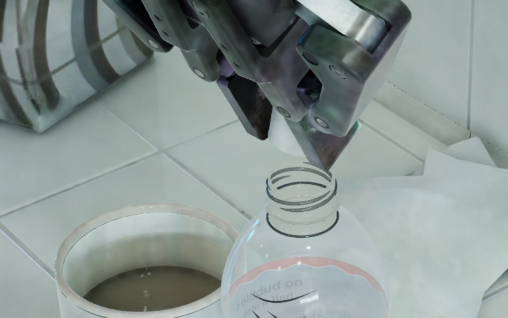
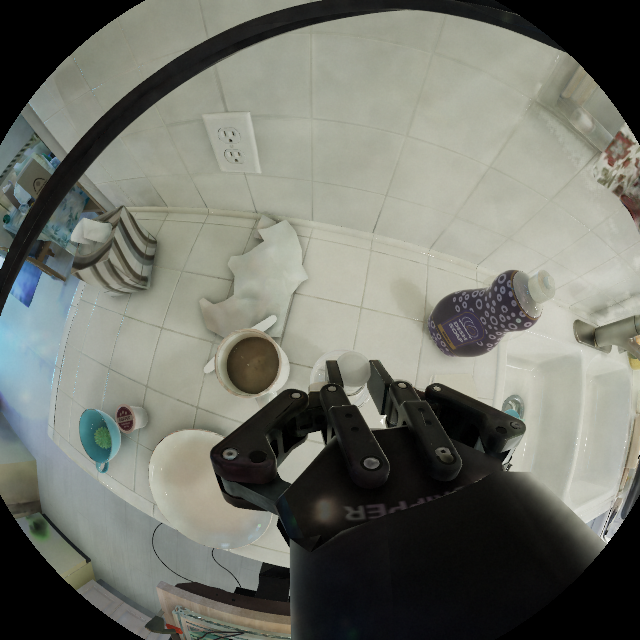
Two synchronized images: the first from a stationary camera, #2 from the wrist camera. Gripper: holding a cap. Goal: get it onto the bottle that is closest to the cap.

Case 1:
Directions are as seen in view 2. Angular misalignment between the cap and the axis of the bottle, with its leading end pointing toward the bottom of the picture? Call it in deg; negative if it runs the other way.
9
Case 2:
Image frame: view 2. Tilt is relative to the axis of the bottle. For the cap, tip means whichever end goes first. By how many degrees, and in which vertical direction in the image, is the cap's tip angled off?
9° down
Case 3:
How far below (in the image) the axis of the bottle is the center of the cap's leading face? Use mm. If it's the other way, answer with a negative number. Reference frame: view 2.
-4.1
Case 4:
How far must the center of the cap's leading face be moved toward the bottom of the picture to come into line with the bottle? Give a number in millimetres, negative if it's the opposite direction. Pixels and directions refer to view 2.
4.1
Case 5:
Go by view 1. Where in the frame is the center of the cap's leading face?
(303, 140)
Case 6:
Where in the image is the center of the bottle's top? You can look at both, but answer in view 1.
(301, 176)
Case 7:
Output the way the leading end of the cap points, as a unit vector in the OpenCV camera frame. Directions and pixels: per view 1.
[-0.12, 0.88, 0.47]
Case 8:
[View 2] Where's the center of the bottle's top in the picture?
(350, 379)
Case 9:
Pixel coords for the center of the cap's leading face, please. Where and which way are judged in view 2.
(349, 373)
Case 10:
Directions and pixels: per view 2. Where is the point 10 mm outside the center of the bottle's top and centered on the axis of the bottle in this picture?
(351, 378)
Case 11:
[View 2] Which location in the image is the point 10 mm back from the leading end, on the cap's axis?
(352, 369)
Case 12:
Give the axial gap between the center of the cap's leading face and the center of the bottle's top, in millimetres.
12.7
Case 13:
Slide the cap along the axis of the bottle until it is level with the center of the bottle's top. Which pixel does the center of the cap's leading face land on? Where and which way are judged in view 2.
(347, 373)
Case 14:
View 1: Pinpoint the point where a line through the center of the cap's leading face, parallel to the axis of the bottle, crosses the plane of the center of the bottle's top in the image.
(304, 170)
